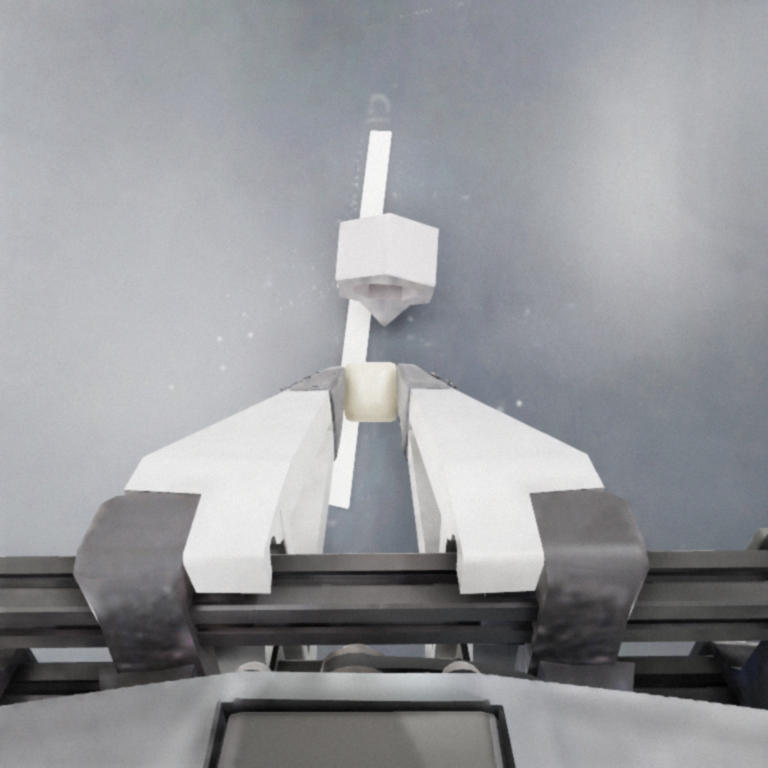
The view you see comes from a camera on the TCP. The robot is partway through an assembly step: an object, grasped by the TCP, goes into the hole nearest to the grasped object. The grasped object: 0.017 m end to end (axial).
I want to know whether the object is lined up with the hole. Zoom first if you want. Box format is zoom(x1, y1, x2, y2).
zoom(270, 250, 510, 490)
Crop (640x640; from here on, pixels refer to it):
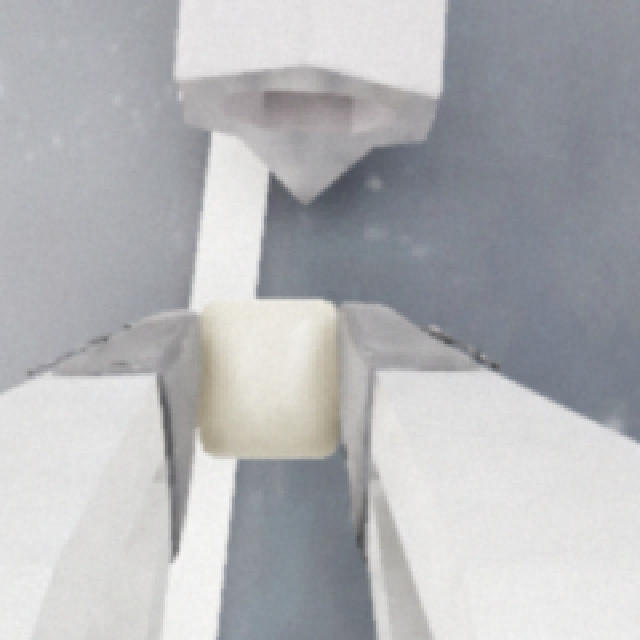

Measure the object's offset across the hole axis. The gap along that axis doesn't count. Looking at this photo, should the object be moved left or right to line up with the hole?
It should be moved right.

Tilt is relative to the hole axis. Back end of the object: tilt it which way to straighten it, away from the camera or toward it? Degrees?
Away from the camera, 3°

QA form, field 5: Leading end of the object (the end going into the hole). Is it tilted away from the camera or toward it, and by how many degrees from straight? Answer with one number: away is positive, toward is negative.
3°

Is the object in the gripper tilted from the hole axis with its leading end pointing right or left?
left

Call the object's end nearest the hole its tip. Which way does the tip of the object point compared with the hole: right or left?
Left

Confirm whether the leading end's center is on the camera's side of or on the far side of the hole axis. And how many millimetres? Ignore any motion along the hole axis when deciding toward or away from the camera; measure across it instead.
far side, 0.3 mm
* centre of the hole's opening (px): x=306, y=112
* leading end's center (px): x=269, y=303
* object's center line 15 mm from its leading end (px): x=269, y=436
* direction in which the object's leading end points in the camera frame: [-0.01, -0.98, 0.20]
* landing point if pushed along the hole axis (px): x=283, y=111
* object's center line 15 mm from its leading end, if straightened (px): x=259, y=437
